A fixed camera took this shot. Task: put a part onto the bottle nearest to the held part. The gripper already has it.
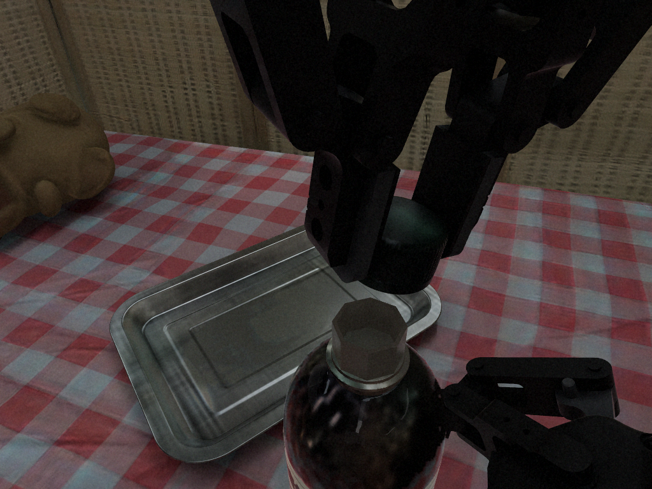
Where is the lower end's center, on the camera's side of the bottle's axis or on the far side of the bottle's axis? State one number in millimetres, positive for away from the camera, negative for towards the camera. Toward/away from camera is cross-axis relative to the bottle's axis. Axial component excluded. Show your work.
Lower end at (387, 263), bottle at (369, 323)
Gap along the axis ≈ 16.6 mm
Pushed straight on, it lands at (384, 300)
Its miss has a component of 24.4 px away from the camera
Scale that way ≈ 2.15 px/mm
Offset = 24.4 / 2.15 = 11.3 mm
=> 11.3

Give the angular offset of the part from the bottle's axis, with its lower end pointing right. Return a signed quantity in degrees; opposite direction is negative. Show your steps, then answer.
Lower end at (387, 263)
10 mm back along its center line: (395, 238)
If it were straight, that would be at (389, 238)
The difference has a component of 5.6 px right
At about 3.28 px/mm, that's 5.6 / 3.28 = 1.7 mm
Its back end leans asin(1.7 / 10) = 10° that way, so its lower end points left
=> -10
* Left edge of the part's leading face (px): (342, 253)
